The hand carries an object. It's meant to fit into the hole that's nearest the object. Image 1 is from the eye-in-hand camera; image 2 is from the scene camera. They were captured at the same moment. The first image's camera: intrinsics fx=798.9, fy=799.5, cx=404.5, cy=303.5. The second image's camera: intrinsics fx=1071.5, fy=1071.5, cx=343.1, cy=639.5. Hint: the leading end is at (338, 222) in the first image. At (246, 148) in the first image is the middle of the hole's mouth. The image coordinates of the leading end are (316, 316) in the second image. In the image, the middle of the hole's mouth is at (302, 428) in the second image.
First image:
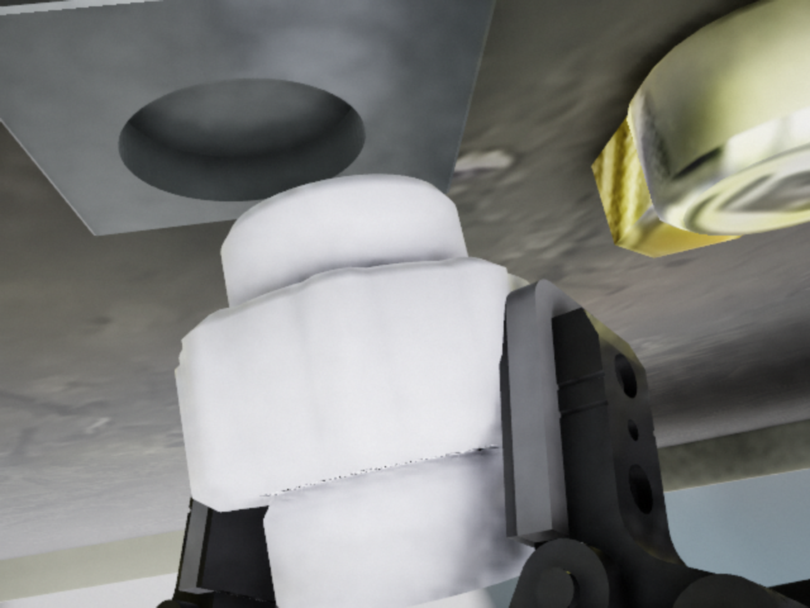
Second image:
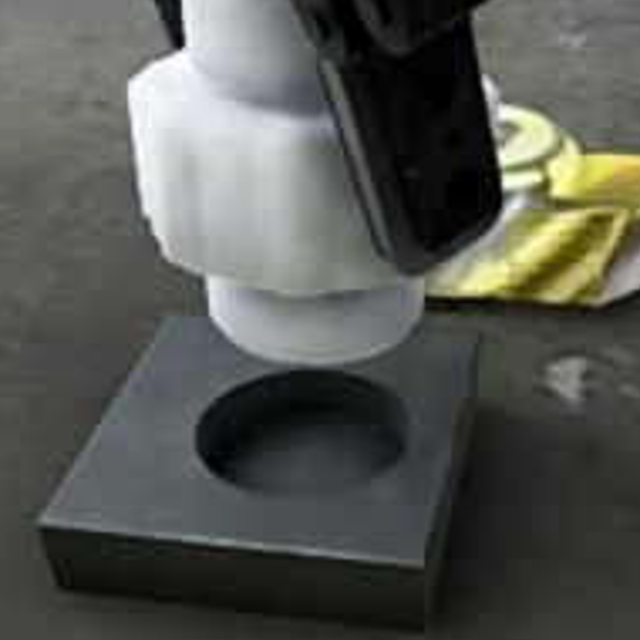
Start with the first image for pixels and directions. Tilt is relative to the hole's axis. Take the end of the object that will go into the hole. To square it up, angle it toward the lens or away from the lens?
Away from the lens

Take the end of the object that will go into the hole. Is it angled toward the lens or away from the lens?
Toward the lens

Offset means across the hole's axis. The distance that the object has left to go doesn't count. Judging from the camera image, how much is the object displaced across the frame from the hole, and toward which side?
15 mm toward the right

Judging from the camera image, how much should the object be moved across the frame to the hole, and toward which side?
15 mm toward the left

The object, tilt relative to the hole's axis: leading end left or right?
Left

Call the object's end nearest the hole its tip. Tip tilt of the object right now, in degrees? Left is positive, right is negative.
+3.1°
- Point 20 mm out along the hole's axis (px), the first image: (257, 247)
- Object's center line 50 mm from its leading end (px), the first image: (393, 499)
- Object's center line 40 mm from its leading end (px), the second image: (312, 106)
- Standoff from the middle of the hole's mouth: 17 mm
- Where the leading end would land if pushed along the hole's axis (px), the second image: (321, 388)
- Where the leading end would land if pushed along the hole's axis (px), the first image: (326, 140)

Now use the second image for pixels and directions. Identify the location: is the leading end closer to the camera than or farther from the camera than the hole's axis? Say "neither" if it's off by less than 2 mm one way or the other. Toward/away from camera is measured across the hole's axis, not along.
Farther

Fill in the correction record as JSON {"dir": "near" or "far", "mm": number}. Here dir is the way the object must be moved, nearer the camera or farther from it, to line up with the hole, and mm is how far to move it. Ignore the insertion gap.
{"dir": "near", "mm": 14}

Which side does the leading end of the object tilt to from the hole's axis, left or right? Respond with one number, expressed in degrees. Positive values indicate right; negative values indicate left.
-2.7

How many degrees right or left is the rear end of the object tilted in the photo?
2.7° right.
